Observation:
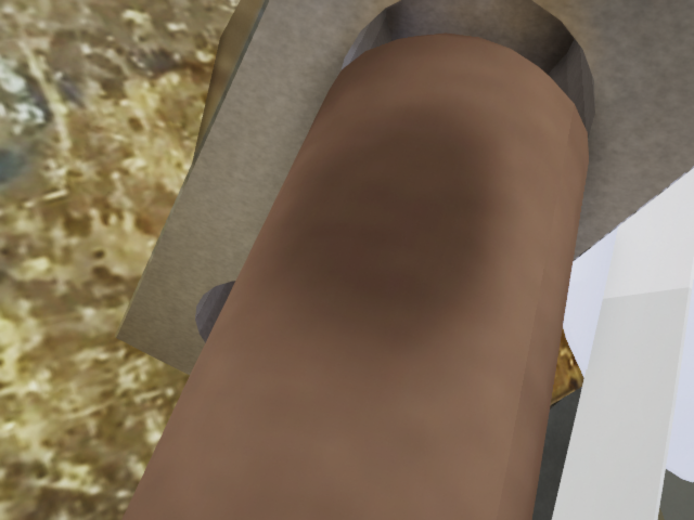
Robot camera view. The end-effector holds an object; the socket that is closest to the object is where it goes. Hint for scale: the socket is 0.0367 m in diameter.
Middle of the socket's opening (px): [459, 114]
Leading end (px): [455, 128]
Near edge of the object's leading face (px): [473, 28]
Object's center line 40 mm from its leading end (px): [369, 398]
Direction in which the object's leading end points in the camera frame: [0.31, -0.81, 0.51]
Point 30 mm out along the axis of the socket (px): [430, 250]
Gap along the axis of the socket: 7.1 mm
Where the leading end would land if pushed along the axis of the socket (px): [460, 102]
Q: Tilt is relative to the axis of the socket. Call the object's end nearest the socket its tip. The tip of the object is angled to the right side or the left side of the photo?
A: It is angled to the right side.
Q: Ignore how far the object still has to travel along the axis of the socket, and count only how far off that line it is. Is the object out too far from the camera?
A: No
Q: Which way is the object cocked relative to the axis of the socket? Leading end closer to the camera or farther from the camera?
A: Closer
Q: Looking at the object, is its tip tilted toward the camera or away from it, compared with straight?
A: toward
